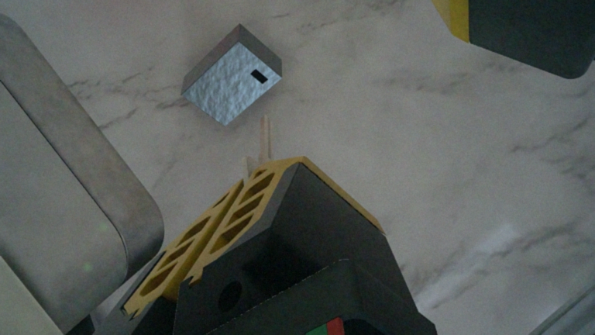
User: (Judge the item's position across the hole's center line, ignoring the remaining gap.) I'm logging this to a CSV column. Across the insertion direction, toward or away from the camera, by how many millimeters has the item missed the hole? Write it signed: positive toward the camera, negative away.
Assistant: 2.6
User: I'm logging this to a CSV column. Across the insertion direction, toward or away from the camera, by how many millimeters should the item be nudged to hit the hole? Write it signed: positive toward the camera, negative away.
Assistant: -2.6
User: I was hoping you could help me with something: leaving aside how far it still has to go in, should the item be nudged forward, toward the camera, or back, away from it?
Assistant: back
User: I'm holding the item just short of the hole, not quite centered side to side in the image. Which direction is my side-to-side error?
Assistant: Rightward.
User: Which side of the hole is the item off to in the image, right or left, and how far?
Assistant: Right, 2.9 mm
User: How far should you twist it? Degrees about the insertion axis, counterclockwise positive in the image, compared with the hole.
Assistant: +9
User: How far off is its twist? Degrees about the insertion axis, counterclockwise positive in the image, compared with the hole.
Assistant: -9
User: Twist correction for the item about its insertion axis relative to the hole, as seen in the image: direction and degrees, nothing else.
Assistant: counterclockwise 9°
